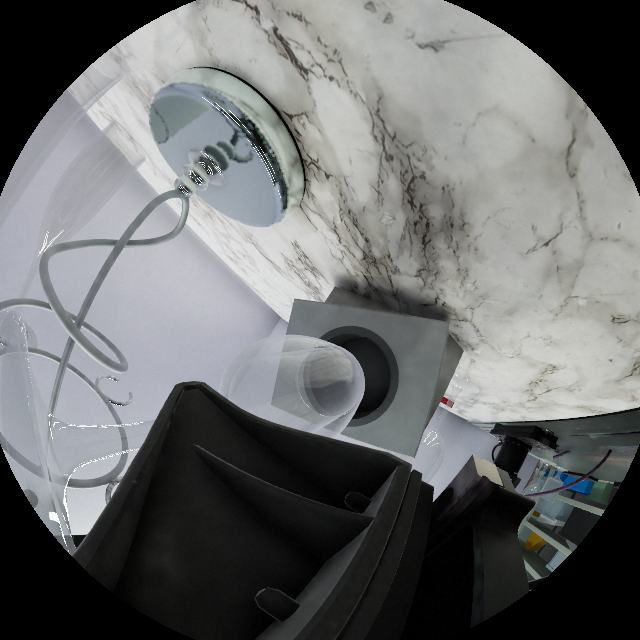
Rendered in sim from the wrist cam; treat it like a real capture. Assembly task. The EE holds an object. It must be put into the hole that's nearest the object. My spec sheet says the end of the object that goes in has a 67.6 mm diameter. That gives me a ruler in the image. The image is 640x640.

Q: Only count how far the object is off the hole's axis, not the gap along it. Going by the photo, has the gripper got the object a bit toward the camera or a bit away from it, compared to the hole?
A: A bit away from the camera, 11.2 mm.
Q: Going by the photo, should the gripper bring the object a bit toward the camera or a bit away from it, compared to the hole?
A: A bit toward the camera, 11.2 mm.
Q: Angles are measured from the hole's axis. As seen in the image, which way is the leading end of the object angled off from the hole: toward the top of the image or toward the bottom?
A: top
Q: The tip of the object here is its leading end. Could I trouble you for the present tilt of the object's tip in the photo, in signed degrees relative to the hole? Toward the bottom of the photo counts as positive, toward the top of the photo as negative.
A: -4.8°
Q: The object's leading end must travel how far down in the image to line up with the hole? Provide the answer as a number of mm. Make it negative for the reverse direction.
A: -2.1
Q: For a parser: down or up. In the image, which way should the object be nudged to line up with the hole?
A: up
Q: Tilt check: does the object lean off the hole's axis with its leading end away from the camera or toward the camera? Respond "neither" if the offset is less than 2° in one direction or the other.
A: neither
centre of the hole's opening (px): (347, 376)
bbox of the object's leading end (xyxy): [295, 344, 365, 418]
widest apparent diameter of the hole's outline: 86 px
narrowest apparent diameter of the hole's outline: 81 px
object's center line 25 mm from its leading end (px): (312, 387)
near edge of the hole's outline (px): (390, 369)
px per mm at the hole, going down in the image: 1.2
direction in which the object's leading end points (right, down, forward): [0.44, 0.09, 0.89]
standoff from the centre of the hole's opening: 13.3 mm
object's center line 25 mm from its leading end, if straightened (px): (312, 384)
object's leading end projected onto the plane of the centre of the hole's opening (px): (335, 381)
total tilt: 4.8°
